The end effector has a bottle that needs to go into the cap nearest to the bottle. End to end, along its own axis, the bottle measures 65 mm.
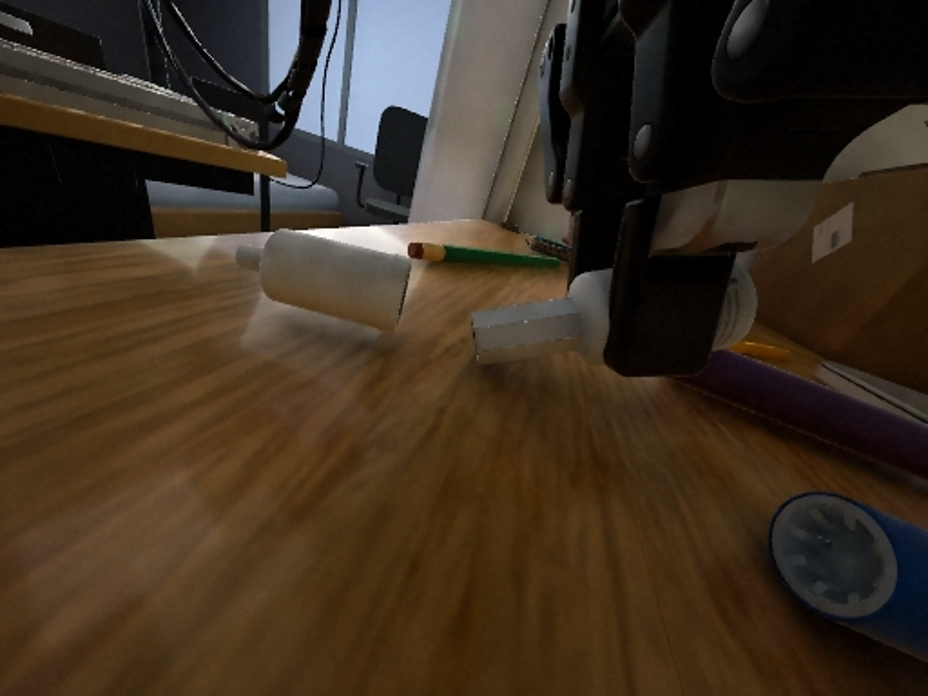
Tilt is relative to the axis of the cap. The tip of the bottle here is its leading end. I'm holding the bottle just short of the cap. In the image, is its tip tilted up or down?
Down
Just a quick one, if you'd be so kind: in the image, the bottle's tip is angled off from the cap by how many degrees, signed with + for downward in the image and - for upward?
+22°
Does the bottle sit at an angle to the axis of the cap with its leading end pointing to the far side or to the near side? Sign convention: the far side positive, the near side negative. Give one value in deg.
9
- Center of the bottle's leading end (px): x=474, y=338
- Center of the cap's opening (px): x=403, y=297
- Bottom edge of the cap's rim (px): x=396, y=328
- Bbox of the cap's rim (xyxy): [396, 264, 411, 328]
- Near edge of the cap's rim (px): x=402, y=295
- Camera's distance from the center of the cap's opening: 7.9 cm
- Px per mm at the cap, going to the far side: 0.2
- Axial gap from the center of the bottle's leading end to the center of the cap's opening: 20 mm
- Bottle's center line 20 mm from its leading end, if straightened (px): x=542, y=354
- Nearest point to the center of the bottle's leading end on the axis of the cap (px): x=480, y=316
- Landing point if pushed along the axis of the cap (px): x=398, y=319
